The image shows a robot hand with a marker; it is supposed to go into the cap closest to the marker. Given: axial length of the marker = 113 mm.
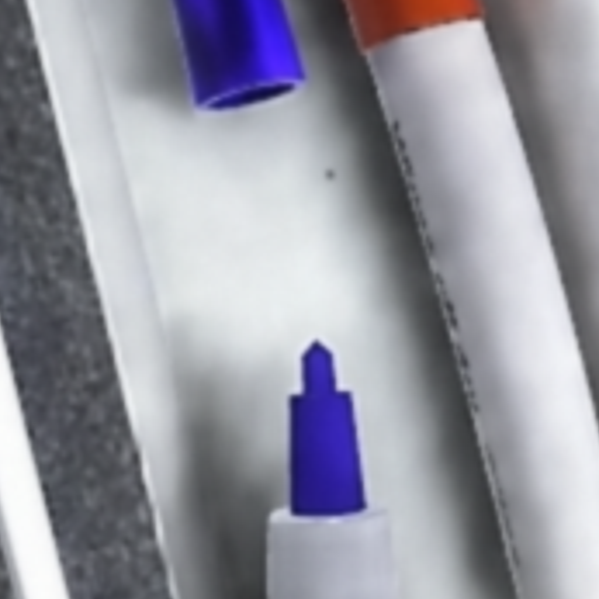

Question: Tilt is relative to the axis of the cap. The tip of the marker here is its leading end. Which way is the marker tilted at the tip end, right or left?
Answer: Right
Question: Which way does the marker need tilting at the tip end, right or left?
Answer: Left
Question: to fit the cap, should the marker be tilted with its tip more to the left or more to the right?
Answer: left
